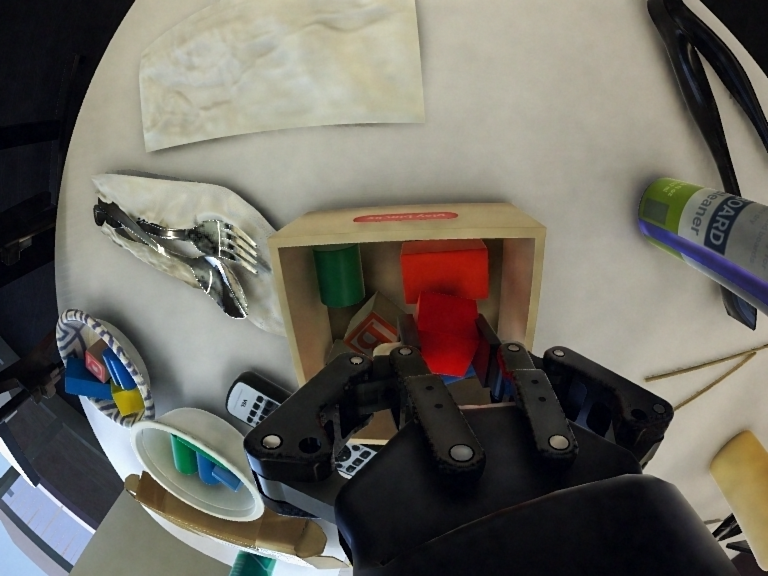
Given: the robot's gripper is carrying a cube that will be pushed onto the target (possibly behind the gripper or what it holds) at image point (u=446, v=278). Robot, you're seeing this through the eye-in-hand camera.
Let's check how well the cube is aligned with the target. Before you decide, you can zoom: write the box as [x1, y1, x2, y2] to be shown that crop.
[370, 220, 540, 390]
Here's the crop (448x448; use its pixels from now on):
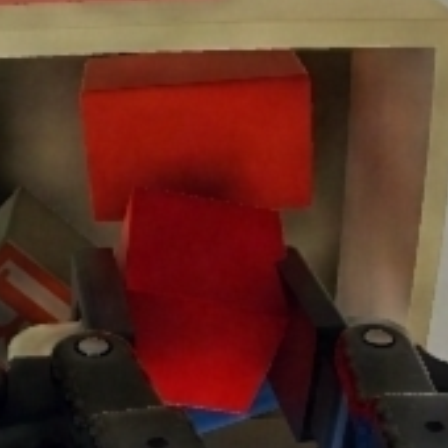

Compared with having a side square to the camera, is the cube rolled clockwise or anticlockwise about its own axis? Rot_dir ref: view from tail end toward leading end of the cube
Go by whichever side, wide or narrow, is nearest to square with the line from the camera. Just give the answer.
clockwise

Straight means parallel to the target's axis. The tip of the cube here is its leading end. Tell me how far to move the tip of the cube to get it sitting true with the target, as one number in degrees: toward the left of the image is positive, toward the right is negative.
5°

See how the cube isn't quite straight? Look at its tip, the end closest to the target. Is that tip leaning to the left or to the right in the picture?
Right

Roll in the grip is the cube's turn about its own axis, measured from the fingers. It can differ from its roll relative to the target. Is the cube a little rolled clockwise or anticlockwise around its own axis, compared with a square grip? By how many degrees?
clockwise, 6°

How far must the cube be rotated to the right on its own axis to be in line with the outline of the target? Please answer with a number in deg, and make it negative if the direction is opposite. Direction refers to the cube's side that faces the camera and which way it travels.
-16

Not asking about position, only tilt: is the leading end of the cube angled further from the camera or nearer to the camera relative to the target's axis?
nearer

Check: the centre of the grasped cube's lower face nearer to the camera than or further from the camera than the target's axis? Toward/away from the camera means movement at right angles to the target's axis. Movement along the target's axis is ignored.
further

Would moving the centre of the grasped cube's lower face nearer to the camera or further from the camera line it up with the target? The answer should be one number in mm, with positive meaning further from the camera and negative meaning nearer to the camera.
-16.5
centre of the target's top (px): (200,153)
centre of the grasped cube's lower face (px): (191,250)
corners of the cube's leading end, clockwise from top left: (132,182), (281,209), (242,309), (107,287)
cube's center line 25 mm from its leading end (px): (191,342)
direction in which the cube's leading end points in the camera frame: [0.13, -0.61, 0.78]
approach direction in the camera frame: [0.10, -0.39, 0.91]
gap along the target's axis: 10.1 mm
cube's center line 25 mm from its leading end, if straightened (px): (198,315)
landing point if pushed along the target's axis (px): (188,228)
